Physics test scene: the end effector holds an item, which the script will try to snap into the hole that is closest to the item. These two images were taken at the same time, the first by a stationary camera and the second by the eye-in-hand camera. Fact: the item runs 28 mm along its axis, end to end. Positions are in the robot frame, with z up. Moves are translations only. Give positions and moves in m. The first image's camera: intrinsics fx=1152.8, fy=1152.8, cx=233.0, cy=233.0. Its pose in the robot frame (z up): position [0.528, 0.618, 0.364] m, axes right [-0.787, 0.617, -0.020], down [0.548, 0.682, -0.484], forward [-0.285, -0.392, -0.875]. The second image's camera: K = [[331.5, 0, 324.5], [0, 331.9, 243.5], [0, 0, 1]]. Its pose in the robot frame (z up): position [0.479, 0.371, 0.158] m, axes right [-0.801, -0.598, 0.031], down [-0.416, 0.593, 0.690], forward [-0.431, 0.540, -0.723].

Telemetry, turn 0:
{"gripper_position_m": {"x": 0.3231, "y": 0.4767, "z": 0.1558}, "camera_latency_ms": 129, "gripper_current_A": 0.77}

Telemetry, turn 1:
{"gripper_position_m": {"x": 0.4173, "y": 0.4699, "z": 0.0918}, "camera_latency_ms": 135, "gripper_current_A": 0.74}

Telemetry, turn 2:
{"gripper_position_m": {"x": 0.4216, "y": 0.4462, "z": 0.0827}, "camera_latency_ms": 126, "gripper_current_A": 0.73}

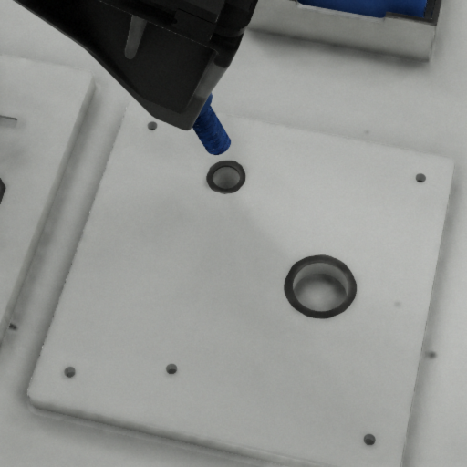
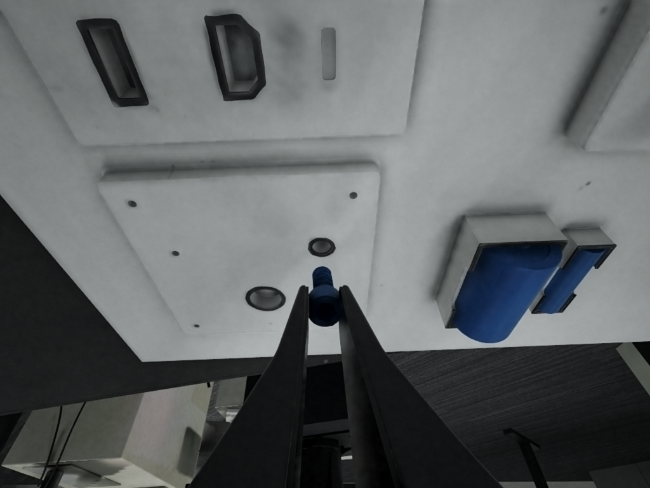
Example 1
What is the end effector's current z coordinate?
0.0827

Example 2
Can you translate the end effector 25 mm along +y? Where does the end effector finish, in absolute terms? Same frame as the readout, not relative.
{"x": 0.4216, "y": 0.4712, "z": 0.0827}

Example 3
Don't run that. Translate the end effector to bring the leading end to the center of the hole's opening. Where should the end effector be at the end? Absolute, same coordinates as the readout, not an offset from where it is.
{"x": 0.4203, "y": 0.4475, "z": 0.0645}
